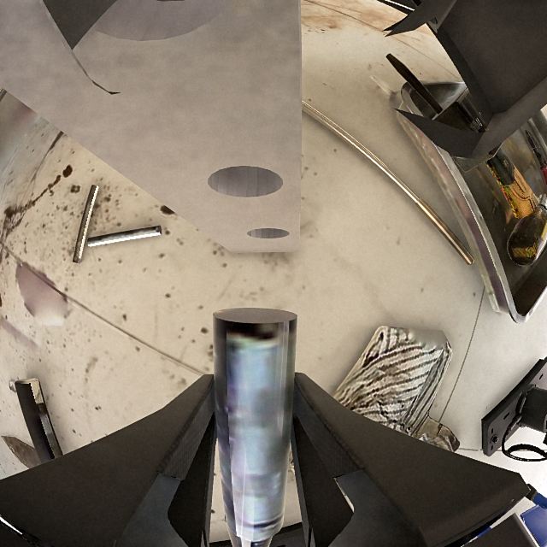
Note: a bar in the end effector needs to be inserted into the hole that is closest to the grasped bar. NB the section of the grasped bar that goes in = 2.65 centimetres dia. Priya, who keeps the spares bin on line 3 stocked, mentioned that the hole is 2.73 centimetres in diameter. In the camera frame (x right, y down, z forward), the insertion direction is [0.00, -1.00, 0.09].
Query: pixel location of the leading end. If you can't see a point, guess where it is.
(255, 314)
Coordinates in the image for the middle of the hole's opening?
(245, 183)
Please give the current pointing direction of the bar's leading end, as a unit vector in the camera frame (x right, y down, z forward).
[0.03, -1.00, -0.03]
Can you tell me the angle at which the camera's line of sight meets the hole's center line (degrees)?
65°
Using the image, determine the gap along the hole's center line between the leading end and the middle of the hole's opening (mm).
46.4 mm
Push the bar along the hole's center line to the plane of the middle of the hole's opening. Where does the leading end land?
(256, 176)
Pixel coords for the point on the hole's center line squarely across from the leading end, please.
(243, 313)
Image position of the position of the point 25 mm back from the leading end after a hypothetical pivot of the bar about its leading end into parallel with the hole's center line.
(255, 389)
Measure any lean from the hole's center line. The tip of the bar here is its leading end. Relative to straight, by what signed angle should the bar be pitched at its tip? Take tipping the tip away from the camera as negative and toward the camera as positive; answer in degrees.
-7°
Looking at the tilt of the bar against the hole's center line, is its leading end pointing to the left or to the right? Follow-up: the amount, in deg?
right, 1°
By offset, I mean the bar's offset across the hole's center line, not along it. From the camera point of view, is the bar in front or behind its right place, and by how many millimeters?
In front, 6.0 mm
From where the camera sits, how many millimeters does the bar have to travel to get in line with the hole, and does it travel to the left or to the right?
3.9 mm, to the left
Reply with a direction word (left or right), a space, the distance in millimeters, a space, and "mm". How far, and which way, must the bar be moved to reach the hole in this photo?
left 3.9 mm
